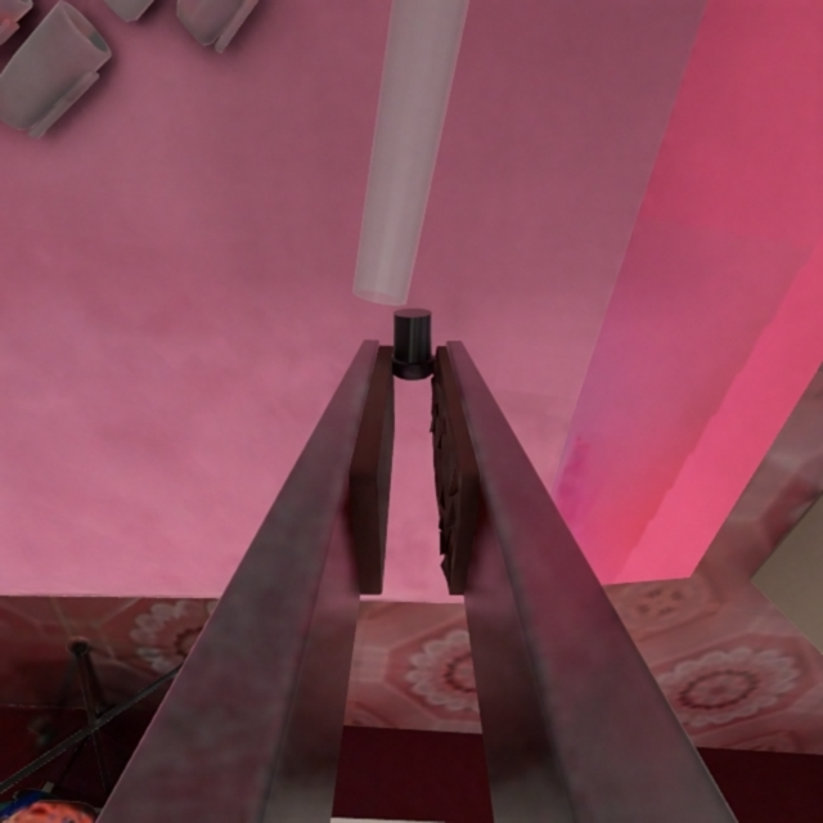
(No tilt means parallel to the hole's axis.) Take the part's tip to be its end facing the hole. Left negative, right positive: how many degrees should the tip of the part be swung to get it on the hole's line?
13°
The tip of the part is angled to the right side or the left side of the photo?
It is angled to the left side.
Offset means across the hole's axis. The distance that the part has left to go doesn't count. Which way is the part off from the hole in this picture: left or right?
right
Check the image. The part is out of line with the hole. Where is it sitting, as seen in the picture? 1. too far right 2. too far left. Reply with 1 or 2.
1
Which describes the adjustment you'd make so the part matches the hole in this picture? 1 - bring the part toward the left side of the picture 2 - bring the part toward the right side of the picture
1
